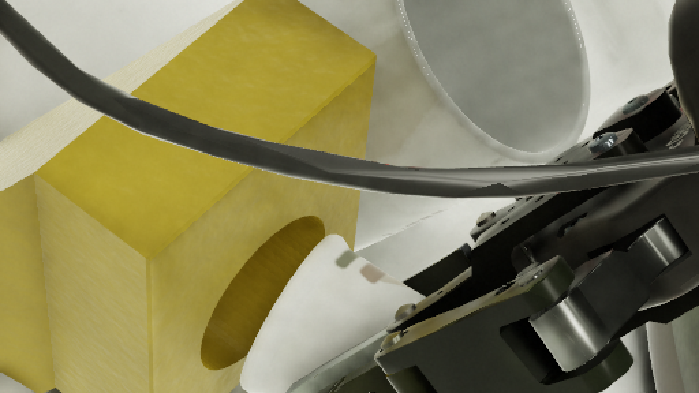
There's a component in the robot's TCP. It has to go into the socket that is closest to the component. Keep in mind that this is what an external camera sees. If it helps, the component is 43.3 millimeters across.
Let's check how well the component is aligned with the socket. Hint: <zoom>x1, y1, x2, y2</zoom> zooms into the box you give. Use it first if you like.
<zoom>110, 73, 430, 393</zoom>
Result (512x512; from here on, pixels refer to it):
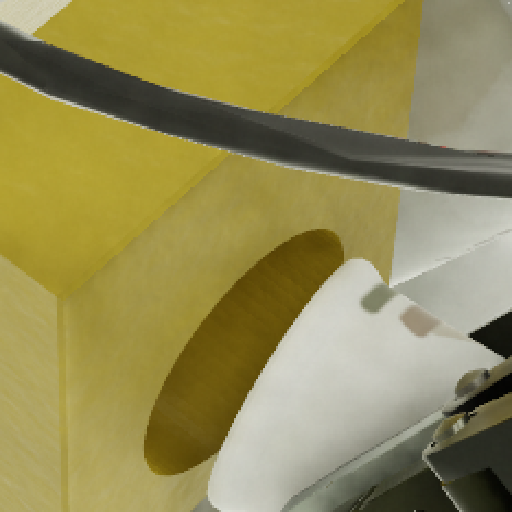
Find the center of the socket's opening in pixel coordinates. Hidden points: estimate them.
[245, 353]
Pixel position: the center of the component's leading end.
[283, 379]
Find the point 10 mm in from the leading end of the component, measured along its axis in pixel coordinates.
[340, 413]
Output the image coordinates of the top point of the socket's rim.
[336, 233]
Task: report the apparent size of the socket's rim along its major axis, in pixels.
299
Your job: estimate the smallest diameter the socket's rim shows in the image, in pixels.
102
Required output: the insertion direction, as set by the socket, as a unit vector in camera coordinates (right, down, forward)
[-0.76, -0.55, 0.34]
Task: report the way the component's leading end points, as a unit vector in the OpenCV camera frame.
[-0.85, -0.50, 0.16]
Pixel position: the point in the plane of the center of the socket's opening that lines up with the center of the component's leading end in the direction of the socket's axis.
[248, 352]
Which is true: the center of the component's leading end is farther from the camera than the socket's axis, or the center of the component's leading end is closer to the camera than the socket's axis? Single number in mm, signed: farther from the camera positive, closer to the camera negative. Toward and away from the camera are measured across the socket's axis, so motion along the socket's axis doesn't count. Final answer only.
1
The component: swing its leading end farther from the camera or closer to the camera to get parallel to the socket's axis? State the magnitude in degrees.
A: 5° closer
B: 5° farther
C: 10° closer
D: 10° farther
D
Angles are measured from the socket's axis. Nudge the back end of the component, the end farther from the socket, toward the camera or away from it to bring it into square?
Toward the camera
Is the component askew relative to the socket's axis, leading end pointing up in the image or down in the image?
Down
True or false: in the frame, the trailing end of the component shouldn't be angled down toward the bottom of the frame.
False
